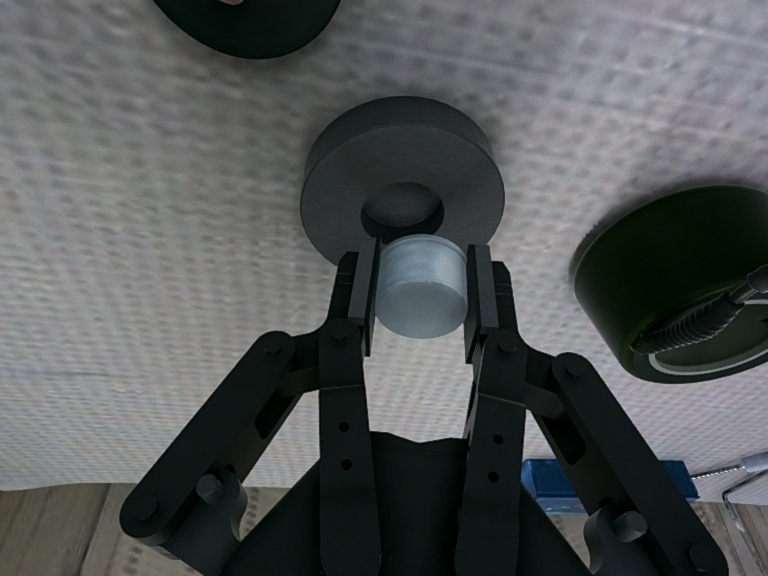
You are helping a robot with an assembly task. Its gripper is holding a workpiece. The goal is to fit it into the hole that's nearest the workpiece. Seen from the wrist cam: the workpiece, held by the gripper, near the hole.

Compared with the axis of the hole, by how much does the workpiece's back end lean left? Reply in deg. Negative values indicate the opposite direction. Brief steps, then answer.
Leading end at [422, 268]
20 mm back along its center line: [420, 309]
If it were straight, that would be at [426, 310]
The difference has a component of 6.2 px left
At about 2.9 px/mm, that's 6.2 / 2.9 = 2.1 mm
Its back end leans asin(2.1 / 20) = 6° that way, so its leading end points right
So: +6
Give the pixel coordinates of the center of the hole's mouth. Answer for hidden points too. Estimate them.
[402, 216]
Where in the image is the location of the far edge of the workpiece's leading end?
[424, 297]
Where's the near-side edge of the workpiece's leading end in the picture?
[419, 233]
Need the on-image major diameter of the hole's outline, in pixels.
84
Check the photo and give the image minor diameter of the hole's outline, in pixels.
64
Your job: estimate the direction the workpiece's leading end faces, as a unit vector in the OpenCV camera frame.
[0.08, -0.74, 0.66]
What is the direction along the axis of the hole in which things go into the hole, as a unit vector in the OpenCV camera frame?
[-0.03, -0.76, 0.65]
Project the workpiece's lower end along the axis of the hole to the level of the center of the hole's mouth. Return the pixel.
[416, 215]
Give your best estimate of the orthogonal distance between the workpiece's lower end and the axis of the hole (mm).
5.7
